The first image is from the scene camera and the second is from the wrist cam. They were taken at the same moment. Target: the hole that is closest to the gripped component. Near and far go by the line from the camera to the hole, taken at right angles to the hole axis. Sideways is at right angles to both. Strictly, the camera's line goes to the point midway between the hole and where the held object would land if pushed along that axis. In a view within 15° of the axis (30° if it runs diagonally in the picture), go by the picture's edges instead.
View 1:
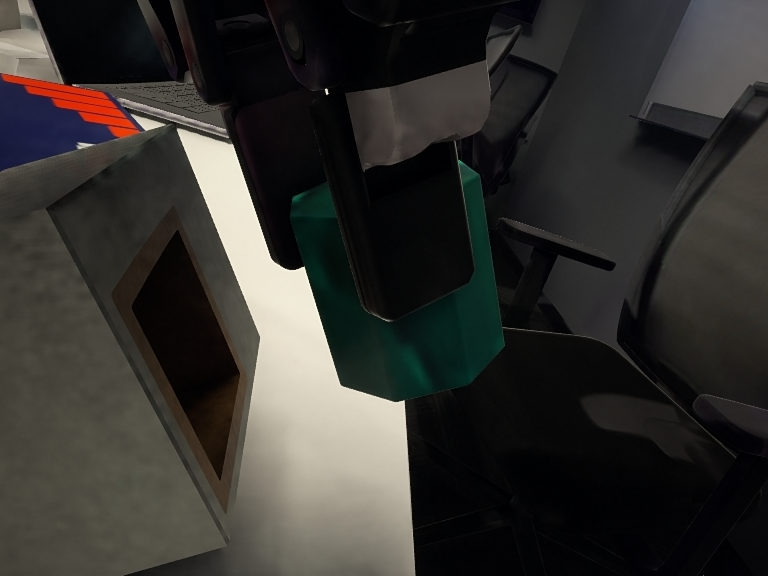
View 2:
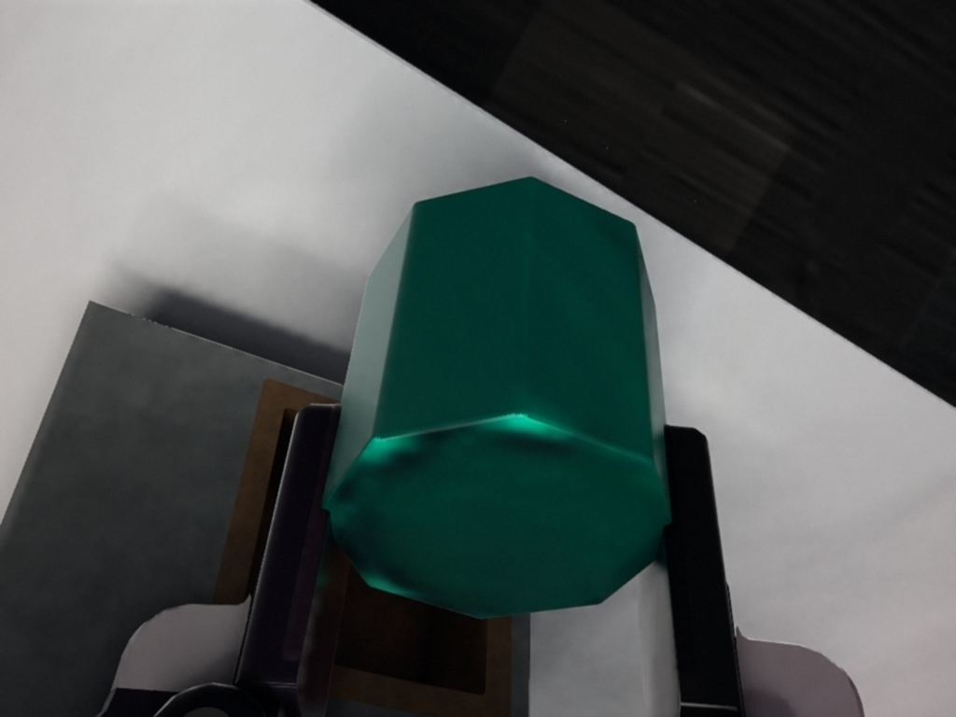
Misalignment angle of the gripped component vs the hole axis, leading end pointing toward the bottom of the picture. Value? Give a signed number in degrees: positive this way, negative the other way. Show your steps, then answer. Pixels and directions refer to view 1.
Leading end at [316, 292]
30 mm back along its center line: [448, 258]
If it were straight, that would be at [448, 255]
The difference has a component of 3.1 px toward the bottom of the picture
At about 4.55 px/mm, that's 3.1 / 4.55 = 0.7 mm
Its back end leans asin(0.7 / 30) = 1° that way, so its leading end points toward the top of the picture
Answer: -1
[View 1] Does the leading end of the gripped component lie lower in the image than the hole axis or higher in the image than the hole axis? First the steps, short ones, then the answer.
Leading end at [316, 292], hole at [197, 346]
Gap along the axis ≈ 27.9 mm
Pushed straight in, it lands at [193, 327]
Its miss has a component of 19.7 px toward the top of the picture
Scale that way ≈ 4.6 px/mm
Offset = 19.7 / 4.6 = 4.3 mm
Answer: higher
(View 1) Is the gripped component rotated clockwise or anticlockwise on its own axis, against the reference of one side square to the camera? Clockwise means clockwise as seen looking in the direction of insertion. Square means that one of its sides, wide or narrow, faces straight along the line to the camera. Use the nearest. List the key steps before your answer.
Across its leading end, its midline runs from [289, 205] to [339, 369]
Square to the camera, that would run from [293, 203] to [339, 380]
So it's rolled about 22° anticlockwise
Answer: anticlockwise
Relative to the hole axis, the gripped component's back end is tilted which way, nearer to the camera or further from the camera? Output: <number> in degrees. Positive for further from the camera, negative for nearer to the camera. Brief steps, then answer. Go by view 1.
If it were straight, the gripped component would be seen about 84° from end-on
It's seen about 84° from end-on
Its back end leans 84 - 84 = 0°
Answer: 0
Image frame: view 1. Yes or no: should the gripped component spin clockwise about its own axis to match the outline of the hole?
no
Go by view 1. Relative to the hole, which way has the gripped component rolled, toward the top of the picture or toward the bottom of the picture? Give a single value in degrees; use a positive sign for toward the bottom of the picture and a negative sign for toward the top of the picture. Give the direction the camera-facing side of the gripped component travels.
-3
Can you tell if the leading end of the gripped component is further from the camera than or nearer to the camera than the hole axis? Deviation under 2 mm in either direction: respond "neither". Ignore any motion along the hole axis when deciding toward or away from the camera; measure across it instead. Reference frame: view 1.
neither
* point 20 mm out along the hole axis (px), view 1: [286, 321]
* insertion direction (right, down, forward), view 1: [-0.96, 0.27, -0.01]
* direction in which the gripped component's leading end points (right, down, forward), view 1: [-0.97, 0.25, -0.02]
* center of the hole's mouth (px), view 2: [379, 546]
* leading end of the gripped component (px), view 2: [439, 475]
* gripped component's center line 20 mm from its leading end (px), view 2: [508, 394]
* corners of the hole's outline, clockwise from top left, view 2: [283, 404], [492, 472], [485, 701], [235, 641]
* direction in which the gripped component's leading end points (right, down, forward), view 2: [-0.46, 0.58, 0.67]
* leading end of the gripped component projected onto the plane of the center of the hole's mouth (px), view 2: [362, 562]
